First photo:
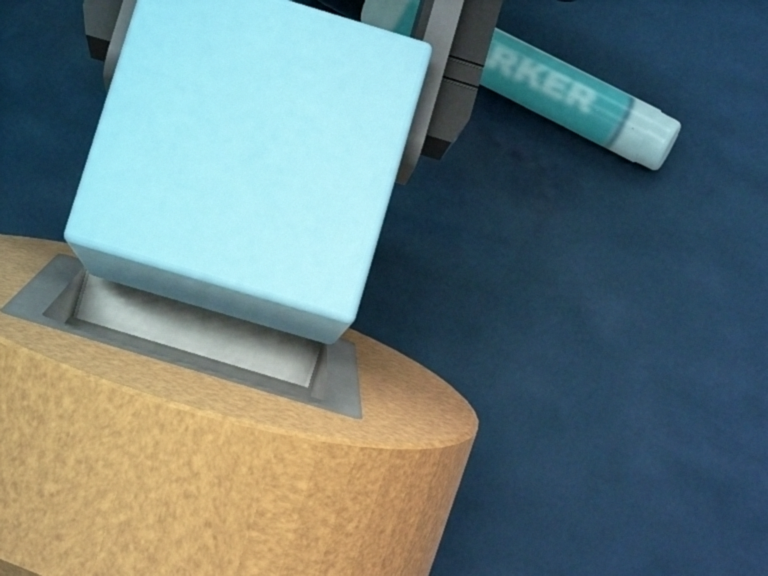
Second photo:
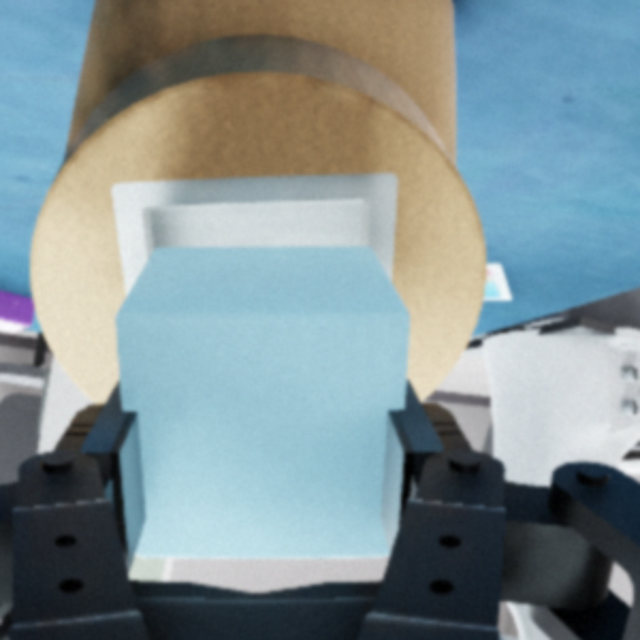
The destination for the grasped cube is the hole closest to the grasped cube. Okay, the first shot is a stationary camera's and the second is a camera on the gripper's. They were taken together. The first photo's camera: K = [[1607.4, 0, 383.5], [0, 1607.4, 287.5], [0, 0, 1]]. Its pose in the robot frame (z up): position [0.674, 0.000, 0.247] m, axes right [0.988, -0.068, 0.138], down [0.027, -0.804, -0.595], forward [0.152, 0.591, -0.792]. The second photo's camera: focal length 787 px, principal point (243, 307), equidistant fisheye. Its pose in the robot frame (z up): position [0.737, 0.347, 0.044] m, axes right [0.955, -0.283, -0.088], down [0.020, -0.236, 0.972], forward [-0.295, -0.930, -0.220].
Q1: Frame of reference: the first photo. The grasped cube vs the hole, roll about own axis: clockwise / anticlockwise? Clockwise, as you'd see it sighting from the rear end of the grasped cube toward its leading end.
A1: Clockwise
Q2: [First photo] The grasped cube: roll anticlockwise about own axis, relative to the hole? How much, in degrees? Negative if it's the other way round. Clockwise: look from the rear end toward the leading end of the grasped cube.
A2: -2
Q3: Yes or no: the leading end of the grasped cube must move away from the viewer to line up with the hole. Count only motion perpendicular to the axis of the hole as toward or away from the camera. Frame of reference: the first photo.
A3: Yes
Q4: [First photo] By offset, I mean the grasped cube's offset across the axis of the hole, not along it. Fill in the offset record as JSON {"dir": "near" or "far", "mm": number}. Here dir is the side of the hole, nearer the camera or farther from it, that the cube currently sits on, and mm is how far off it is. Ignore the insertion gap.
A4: {"dir": "near", "mm": 9}
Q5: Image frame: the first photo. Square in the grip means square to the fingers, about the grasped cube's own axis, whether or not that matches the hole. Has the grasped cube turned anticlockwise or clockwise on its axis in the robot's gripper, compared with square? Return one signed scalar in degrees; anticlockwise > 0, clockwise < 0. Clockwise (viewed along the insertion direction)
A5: 0
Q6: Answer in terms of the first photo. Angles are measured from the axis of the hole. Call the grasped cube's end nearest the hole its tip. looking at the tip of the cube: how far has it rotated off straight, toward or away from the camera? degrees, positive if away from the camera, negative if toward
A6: -17°
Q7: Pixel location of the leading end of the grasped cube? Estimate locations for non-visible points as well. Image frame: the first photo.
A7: (209, 297)
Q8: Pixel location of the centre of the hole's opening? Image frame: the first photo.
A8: (196, 328)
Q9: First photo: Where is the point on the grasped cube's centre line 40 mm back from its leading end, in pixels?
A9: (272, 89)
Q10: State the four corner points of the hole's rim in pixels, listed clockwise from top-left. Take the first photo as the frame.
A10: (84, 266), (326, 339), (327, 401), (40, 315)
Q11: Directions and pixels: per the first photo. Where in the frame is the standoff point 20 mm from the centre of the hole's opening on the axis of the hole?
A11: (227, 227)
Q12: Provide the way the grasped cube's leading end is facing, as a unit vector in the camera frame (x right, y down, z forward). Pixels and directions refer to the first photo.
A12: [-0.27, 0.95, -0.13]
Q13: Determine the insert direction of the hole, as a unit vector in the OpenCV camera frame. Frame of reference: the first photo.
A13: [-0.30, 0.94, 0.16]
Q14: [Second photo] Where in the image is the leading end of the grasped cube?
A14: (263, 348)
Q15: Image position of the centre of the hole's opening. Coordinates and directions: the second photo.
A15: (259, 298)
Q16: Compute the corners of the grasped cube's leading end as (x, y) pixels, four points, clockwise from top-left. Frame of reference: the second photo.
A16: (153, 246), (372, 245), (364, 442), (163, 442)
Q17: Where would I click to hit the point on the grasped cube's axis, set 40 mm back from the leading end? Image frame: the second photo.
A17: (263, 422)
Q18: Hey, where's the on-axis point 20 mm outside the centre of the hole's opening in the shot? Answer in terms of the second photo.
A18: (260, 349)
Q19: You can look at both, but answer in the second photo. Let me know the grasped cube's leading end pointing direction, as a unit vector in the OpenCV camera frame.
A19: [0.03, -0.30, 0.95]
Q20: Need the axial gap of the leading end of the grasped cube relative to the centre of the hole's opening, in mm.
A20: 8 mm
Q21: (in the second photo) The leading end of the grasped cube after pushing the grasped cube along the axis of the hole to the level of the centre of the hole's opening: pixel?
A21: (263, 328)
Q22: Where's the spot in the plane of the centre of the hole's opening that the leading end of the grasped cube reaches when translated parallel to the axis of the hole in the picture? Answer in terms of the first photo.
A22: (196, 339)
